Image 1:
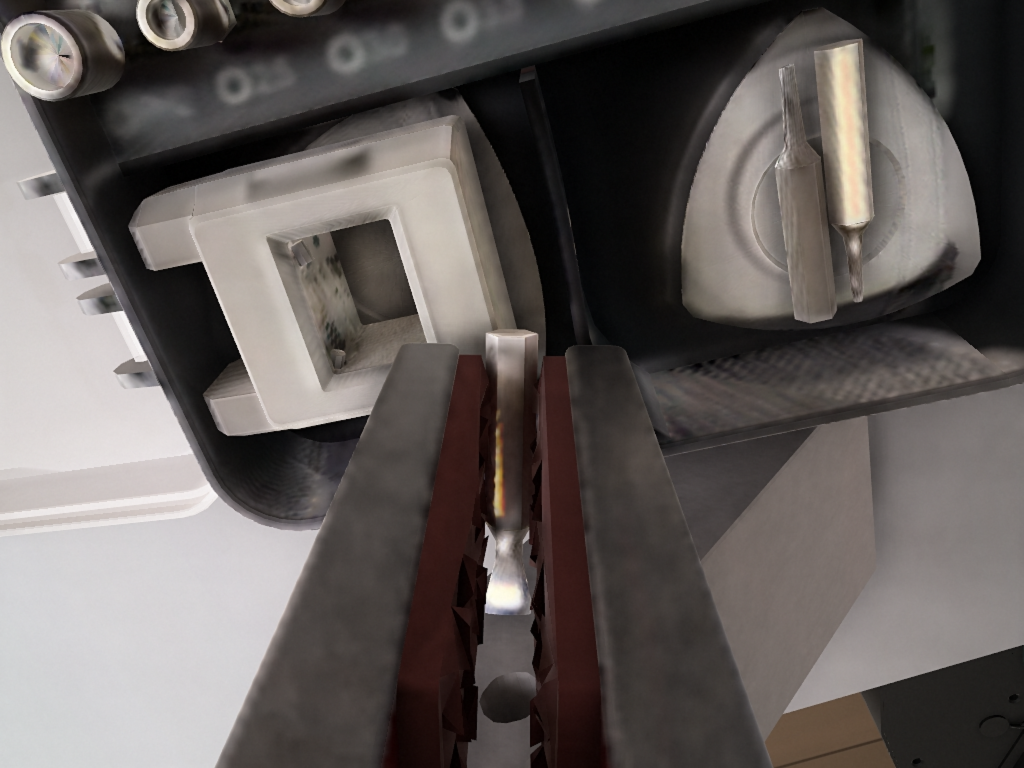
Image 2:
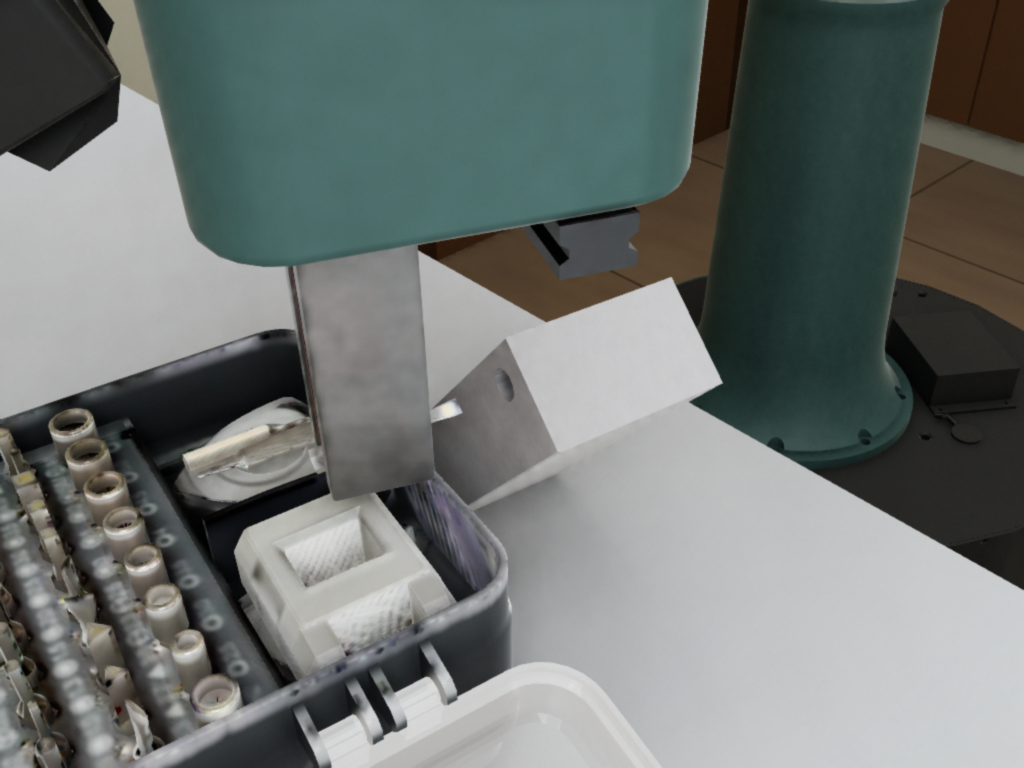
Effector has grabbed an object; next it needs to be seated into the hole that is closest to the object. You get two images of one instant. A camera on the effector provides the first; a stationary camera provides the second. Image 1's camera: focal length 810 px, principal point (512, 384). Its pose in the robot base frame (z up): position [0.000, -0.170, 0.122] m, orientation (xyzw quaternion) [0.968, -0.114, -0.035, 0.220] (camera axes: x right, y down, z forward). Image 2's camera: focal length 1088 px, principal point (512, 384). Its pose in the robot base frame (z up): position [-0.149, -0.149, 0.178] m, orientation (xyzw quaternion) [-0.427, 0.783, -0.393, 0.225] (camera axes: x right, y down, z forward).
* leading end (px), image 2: (458, 405)
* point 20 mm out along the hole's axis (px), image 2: (404, 423)

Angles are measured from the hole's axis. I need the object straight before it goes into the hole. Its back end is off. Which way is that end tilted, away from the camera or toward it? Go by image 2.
Away from the camera.

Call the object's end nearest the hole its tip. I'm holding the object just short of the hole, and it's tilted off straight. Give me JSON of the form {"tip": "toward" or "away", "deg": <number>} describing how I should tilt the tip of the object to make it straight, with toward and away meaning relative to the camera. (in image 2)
{"tip": "away", "deg": 19}

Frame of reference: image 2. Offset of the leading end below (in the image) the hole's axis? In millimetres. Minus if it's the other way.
1
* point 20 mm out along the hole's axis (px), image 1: (457, 533)
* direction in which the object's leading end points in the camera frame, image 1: [-0.02, 0.97, 0.24]
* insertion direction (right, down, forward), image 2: [0.85, -0.33, 0.42]
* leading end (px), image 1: (507, 613)
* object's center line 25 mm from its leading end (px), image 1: (512, 357)
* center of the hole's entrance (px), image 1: (511, 696)
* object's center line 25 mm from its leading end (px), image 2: (324, 457)

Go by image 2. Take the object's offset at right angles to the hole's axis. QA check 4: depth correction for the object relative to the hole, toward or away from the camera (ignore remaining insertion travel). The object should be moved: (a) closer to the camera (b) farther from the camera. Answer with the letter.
a

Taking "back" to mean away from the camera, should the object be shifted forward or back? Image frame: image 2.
forward
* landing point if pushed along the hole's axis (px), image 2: (499, 389)
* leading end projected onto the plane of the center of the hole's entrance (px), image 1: (528, 677)
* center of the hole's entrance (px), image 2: (504, 384)

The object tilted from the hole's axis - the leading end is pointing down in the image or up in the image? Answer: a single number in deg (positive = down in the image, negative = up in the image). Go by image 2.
0

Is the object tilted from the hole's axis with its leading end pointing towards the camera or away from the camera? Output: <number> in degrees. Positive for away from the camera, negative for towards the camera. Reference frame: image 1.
-9

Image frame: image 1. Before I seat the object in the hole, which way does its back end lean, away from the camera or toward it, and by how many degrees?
Away from the camera, by 9 degrees.
